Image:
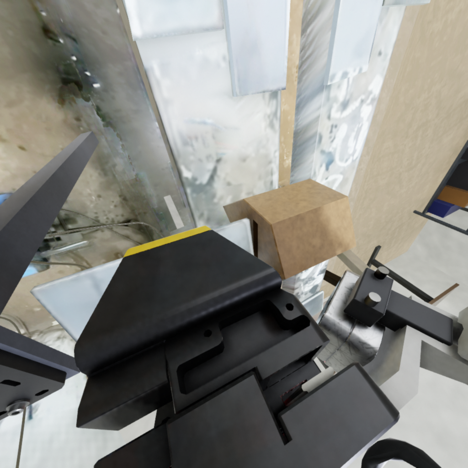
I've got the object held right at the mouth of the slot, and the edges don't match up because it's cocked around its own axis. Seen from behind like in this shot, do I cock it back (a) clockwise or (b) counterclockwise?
a
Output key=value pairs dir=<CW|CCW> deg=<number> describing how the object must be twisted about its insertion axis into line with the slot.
dir=CW deg=14
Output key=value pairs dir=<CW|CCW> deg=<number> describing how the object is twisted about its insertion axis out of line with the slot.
dir=CCW deg=14
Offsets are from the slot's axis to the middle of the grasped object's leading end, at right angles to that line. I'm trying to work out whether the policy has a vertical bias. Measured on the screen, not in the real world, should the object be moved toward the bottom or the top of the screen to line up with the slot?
Bottom
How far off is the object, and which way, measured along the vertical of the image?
2.2 mm toward the top
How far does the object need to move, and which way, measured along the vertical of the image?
2.2 mm toward the bottom
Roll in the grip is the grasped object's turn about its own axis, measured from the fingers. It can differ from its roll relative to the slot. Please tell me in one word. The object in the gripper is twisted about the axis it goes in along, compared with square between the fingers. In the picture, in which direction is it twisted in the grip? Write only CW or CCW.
CCW
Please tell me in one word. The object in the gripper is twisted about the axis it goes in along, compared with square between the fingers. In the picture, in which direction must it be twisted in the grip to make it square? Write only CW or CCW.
CW
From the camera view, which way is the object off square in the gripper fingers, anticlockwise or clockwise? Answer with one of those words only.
anticlockwise
